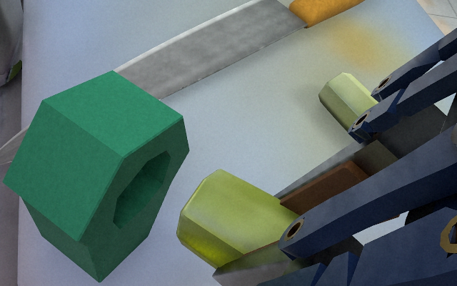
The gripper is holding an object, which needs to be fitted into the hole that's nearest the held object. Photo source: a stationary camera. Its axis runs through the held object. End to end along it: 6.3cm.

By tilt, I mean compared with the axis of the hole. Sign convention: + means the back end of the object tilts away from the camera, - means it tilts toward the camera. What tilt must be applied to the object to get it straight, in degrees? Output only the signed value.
+6
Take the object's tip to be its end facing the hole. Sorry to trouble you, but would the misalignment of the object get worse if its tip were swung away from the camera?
Yes
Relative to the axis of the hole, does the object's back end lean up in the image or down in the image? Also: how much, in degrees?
up, 2°
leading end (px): (199, 203)
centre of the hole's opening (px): (143, 188)
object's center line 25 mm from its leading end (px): (255, 239)
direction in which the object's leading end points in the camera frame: [-0.83, -0.47, 0.31]
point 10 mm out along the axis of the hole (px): (163, 203)
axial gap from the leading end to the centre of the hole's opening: 21.5 mm
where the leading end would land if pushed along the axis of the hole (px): (154, 172)
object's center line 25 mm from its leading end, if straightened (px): (254, 242)
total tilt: 7°
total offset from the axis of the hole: 7.6 mm
